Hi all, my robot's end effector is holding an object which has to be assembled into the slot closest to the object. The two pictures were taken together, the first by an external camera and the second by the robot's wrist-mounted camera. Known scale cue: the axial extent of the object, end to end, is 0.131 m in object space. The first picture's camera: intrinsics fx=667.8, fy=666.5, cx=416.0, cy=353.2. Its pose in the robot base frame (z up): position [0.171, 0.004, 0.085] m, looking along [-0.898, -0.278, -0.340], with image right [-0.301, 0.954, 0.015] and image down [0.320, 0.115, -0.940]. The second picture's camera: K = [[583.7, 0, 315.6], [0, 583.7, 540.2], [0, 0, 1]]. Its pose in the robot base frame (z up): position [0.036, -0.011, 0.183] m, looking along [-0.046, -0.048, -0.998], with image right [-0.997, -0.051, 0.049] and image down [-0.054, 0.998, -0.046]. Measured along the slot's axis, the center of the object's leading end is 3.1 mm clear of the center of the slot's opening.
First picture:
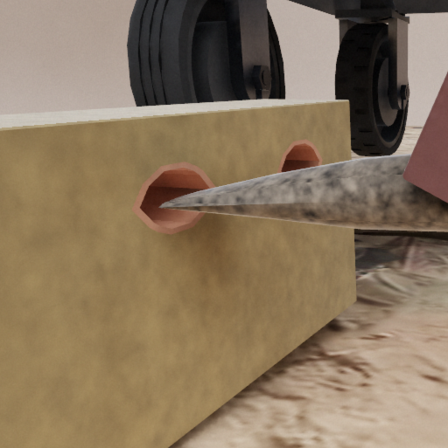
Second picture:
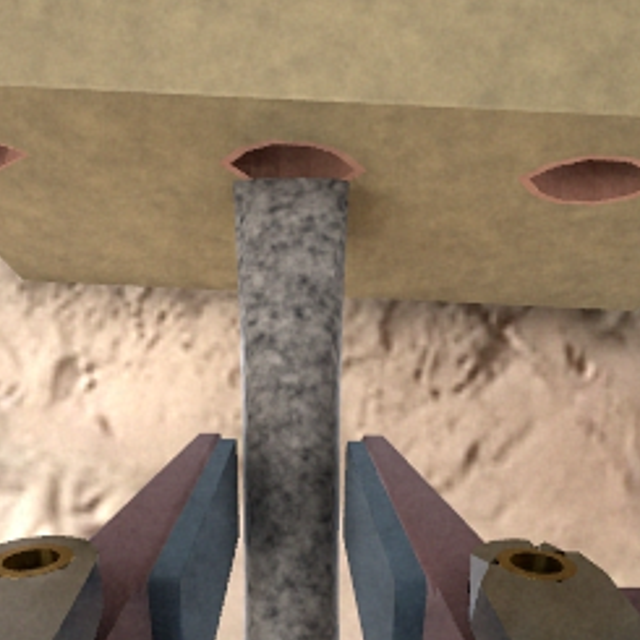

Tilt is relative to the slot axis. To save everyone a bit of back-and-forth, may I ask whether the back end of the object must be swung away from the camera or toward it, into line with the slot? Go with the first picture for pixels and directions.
Toward
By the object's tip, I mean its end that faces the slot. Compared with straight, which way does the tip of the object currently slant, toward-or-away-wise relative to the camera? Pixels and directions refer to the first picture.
Toward the camera
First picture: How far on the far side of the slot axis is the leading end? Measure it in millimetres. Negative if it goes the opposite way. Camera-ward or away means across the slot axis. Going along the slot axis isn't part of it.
0
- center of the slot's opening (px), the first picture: (177, 197)
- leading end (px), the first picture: (188, 198)
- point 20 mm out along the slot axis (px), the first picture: (256, 202)
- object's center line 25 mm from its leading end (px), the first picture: (291, 195)
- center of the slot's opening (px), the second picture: (292, 167)
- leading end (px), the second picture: (291, 181)
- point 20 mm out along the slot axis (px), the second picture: (287, 261)
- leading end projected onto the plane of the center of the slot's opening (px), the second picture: (291, 166)
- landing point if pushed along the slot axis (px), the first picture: (177, 197)
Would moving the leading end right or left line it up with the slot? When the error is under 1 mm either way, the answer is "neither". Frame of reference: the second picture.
neither
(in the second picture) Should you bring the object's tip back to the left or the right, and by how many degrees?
The right, 3°
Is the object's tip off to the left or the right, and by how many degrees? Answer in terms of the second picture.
The left, 3°
